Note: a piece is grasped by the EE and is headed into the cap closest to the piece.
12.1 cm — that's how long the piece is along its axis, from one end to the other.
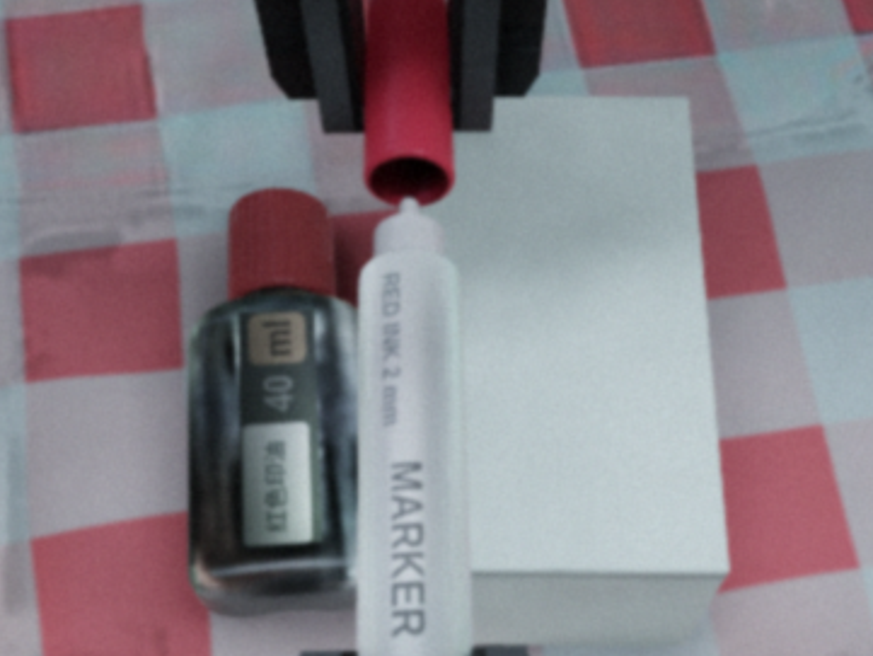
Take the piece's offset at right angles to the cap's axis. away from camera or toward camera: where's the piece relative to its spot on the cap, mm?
toward camera, 2.1 mm
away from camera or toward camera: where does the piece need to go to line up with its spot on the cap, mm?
away from camera, 2.1 mm
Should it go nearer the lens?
No
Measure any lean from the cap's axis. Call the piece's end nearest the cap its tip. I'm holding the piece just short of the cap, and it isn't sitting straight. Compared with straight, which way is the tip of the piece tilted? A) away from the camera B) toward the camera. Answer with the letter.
A
